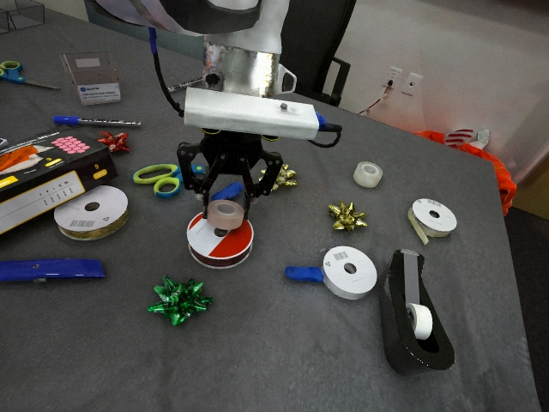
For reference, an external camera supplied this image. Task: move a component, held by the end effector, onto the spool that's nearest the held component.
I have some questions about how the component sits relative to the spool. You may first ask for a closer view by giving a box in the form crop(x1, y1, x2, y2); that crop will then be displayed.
crop(160, 160, 290, 290)
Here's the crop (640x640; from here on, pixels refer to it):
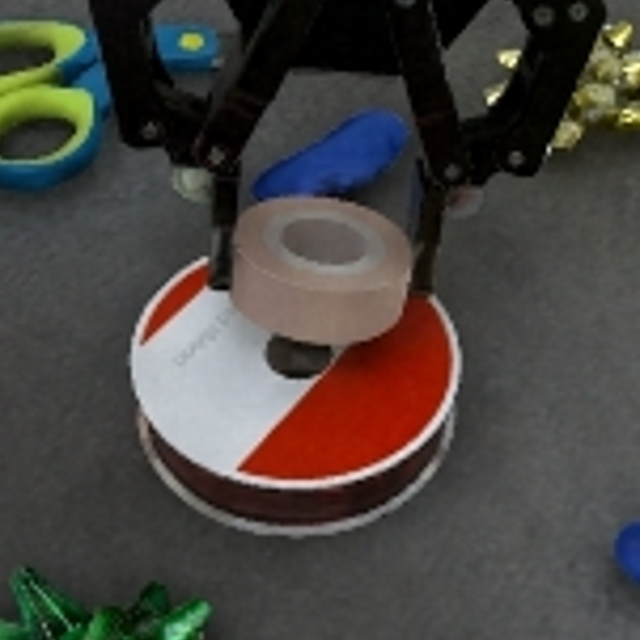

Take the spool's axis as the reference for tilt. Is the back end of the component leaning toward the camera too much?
No

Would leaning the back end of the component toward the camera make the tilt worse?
No

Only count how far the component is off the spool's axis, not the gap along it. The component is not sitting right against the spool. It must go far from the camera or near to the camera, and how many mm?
Near to the camera, by 7.9 mm.

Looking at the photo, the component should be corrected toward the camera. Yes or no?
Yes

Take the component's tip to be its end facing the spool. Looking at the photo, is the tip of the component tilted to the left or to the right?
To the left.

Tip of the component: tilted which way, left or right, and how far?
6° to the left
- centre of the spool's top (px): [298, 352]
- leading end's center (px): [315, 294]
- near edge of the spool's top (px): [291, 488]
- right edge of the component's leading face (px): [402, 305]
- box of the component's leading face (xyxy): [225, 247, 402, 346]
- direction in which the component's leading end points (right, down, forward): [-0.23, 0.85, 0.47]
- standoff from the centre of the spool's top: 0.0182 m
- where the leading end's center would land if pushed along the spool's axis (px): [312, 333]
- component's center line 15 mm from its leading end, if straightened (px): [317, 261]
